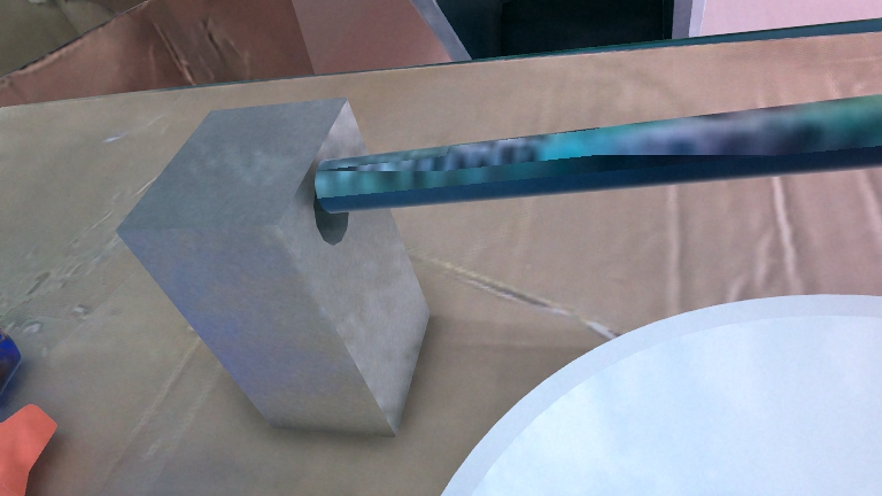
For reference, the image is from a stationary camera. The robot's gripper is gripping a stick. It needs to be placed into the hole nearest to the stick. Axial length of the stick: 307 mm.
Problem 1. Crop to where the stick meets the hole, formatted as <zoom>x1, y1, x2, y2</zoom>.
<zoom>190, 30, 520, 360</zoom>
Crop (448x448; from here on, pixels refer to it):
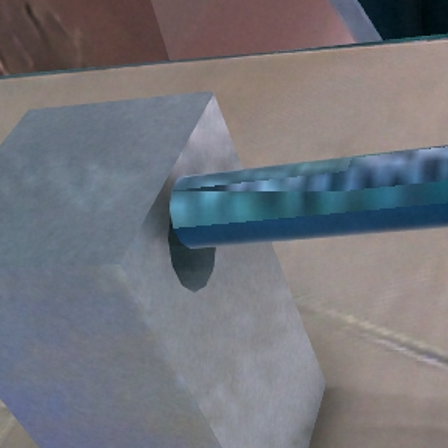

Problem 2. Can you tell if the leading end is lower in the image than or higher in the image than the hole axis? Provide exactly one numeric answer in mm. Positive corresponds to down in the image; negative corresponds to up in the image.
-4.3

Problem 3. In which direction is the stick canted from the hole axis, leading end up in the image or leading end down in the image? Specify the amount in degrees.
2° down

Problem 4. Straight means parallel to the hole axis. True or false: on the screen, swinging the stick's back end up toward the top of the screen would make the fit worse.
True

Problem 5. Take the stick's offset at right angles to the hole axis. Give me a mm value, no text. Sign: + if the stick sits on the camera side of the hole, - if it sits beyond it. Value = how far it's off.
6.7
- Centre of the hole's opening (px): (193, 241)
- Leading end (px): (188, 212)
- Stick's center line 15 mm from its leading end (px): (285, 202)
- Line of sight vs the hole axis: 62°
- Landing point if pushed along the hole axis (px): (169, 213)
